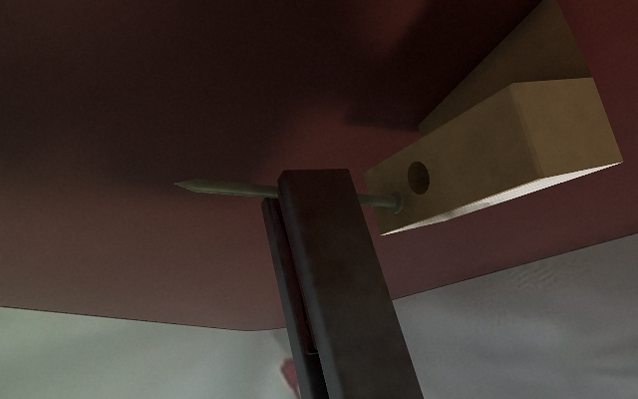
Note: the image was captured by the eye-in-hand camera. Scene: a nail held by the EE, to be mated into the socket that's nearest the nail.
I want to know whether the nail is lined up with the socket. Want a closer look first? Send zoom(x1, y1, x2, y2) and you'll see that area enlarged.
zoom(340, 150, 460, 270)
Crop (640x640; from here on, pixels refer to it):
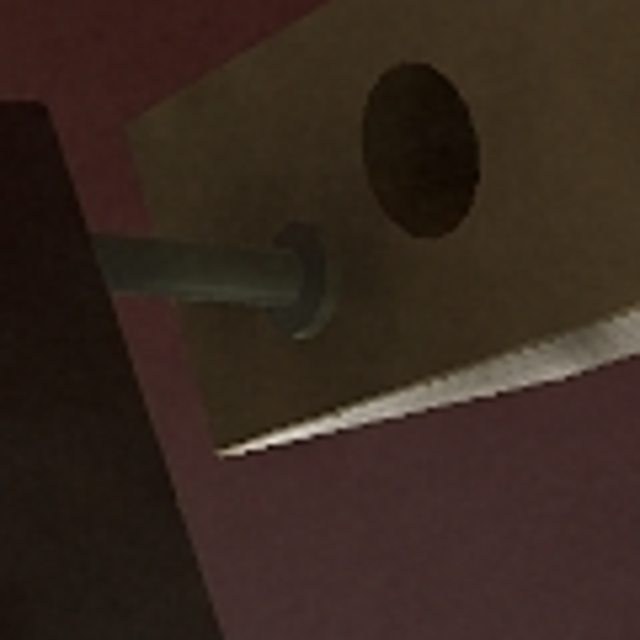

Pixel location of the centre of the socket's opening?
(418, 150)

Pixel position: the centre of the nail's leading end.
(308, 279)

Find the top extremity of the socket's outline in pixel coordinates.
(401, 61)

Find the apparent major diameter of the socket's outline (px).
182 px

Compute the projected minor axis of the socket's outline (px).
116 px

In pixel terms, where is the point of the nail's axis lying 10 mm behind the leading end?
(139, 265)

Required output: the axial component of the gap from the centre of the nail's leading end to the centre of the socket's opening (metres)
0.0037 m

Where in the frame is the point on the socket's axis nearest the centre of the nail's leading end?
(360, 161)

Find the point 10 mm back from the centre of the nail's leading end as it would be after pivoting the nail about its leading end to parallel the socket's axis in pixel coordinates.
(147, 311)

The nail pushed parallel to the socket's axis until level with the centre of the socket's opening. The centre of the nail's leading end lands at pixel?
(365, 268)

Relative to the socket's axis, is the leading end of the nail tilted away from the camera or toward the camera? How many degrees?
toward, 2°

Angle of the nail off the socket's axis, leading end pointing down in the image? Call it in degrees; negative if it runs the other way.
+14

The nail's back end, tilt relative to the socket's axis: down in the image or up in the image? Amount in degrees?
up, 14°

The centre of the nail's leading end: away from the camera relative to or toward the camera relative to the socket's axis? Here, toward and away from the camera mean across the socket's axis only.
away

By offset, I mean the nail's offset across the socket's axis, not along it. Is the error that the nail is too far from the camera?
Yes

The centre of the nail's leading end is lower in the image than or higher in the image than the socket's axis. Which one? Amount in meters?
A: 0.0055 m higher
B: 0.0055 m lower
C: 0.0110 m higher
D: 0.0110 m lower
B
